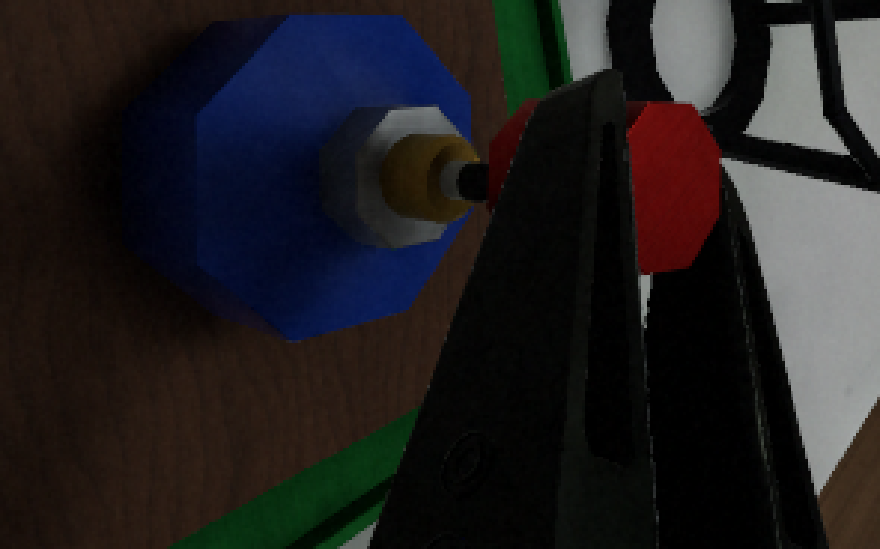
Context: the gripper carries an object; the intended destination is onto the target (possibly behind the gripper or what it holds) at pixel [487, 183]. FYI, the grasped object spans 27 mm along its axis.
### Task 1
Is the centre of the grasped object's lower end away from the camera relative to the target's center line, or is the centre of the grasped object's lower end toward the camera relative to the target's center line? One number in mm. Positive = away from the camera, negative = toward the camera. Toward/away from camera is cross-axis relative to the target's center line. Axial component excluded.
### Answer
-2.0
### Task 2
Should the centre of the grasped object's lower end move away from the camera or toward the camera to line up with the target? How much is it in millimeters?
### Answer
away, 2.0 mm
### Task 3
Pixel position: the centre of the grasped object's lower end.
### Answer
(545, 173)
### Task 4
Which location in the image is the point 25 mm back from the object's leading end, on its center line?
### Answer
(660, 185)
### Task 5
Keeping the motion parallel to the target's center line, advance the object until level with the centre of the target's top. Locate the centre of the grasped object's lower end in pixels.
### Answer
(480, 167)
